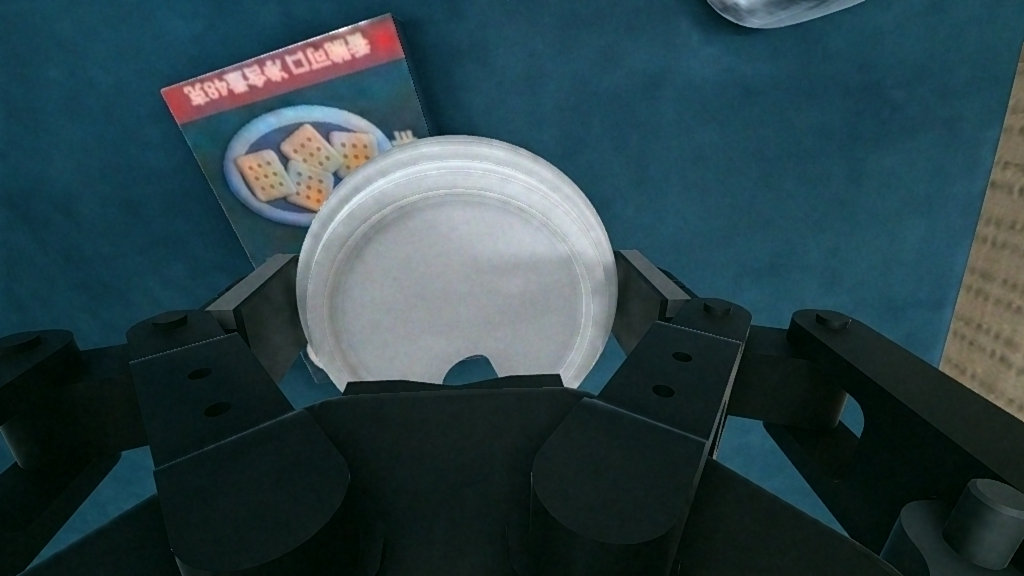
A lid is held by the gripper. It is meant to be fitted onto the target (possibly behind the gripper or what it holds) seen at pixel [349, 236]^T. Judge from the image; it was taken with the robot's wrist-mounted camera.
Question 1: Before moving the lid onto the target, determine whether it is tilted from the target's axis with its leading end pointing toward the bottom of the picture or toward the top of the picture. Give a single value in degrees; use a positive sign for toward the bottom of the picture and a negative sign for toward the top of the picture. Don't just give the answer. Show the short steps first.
Leading end at (463, 298)
10 mm back along its center line: (462, 314)
If it were straight, that would be at (458, 315)
The difference has a component of 0.9 px toward the top of the picture
At about 3.61 px/mm, that's 0.9 / 3.61 = 0.2 mm
Its rear end leans asin(0.2 / 10) = 1° that way, so its leading end points toward the bottom of the picture
Answer: +1

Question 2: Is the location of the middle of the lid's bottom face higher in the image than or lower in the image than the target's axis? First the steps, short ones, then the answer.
Leading end at (463, 298), target at (349, 236)
Gap along the axis ≈ 76.4 mm
Pushed straight on, it lands at (482, 222)
Its miss has a component of 15.1 px toward the top of the picture
Scale that way ≈ 2.27 px/mm
Offset = 15.1 / 2.27 = 6.7 mm
Answer: Higher
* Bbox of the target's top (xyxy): [155, 10, 500, 393]
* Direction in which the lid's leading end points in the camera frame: [-0.09, -0.38, 0.92]
